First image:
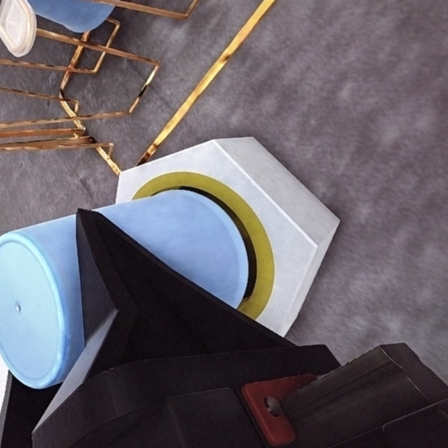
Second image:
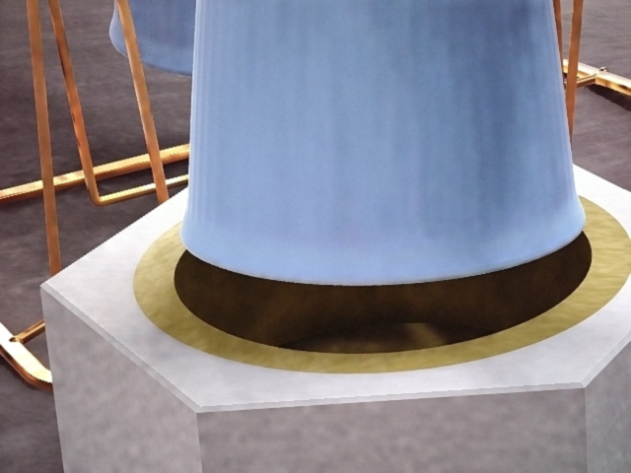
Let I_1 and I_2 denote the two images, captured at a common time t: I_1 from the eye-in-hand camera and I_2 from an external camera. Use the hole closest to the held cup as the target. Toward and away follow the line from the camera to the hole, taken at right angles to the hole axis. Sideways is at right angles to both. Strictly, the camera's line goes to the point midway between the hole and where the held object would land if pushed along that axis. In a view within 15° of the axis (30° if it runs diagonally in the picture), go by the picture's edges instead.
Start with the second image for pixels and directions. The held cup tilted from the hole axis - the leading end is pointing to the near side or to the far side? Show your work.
Leading end at [382, 226]
30 mm back along its center line: [376, 84]
If it were straight, that would be at [372, 90]
The difference has a component of 6.4 px to the far side
At about 1.68 px/mm, that's 6.4 / 1.68 = 3.8 mm
Its back end leans asin(3.8 / 30) = 7° that way, so its leading end points to the near side
Answer: Near side
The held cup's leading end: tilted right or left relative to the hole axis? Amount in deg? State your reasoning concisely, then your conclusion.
Leading end at [382, 226]
30 mm back along its center line: [376, 84]
If it were straight, that would be at [372, 90]
The difference has a component of 4.1 px right
At about 4.93 px/mm, that's 4.1 / 4.93 = 0.8 mm
Its back end leans asin(0.8 / 30) = 2° that way, so its leading end points left
Answer: 2 degrees left
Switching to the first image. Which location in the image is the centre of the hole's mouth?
[184, 255]
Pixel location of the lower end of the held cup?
[177, 258]
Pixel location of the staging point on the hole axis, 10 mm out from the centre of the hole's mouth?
[175, 260]
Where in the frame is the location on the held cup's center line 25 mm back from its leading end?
[153, 266]
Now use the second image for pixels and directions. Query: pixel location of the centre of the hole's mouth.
[381, 260]
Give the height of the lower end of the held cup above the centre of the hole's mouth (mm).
7.8
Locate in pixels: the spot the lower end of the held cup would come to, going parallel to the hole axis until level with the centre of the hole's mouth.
[384, 260]
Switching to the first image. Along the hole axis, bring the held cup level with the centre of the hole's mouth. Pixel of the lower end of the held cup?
[184, 255]
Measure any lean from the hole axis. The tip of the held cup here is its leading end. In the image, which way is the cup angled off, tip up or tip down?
Tip down
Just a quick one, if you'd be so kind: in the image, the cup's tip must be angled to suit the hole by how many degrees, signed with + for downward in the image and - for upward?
-6°
